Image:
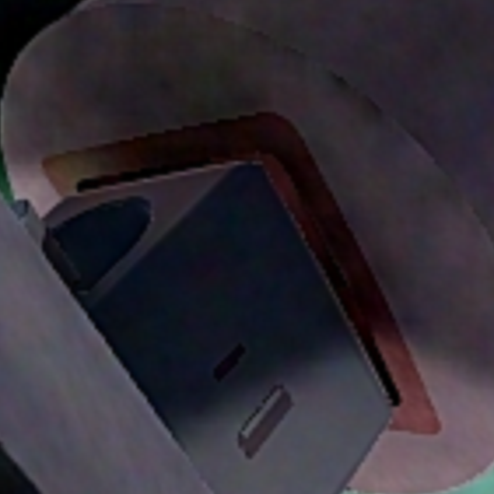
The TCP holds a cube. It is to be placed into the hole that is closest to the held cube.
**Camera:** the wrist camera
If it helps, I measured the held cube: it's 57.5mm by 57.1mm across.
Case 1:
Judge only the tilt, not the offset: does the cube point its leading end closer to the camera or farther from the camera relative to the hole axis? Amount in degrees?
0.8° farther
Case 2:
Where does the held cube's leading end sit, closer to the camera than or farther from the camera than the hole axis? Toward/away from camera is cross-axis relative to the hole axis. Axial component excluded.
Closer
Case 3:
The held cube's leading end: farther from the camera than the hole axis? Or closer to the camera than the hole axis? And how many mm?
2.3 mm closer
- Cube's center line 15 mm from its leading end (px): (184, 344)
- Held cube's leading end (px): (230, 292)
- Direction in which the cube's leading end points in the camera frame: [0.61, -0.67, 0.41]
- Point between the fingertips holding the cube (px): (126, 419)
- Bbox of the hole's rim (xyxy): [69, 149, 408, 409]
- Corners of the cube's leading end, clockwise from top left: (75, 192), (266, 154), (400, 406), (205, 388)
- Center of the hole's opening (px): (232, 288)
